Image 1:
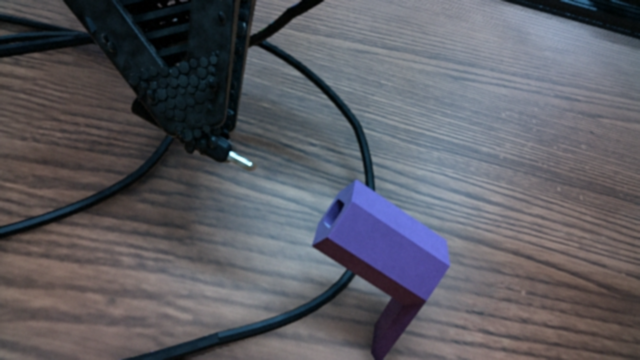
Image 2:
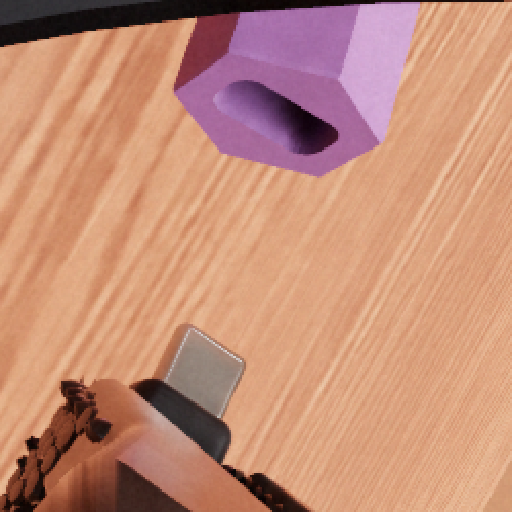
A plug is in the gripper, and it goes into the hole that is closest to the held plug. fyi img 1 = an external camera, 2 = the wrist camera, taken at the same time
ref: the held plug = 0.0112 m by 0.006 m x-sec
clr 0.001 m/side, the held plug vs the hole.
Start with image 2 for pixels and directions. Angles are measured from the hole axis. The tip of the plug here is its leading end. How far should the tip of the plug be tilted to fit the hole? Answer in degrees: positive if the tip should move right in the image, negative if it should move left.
-8°

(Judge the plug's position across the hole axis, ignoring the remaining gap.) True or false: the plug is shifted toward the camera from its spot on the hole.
False

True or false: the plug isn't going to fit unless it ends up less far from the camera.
True
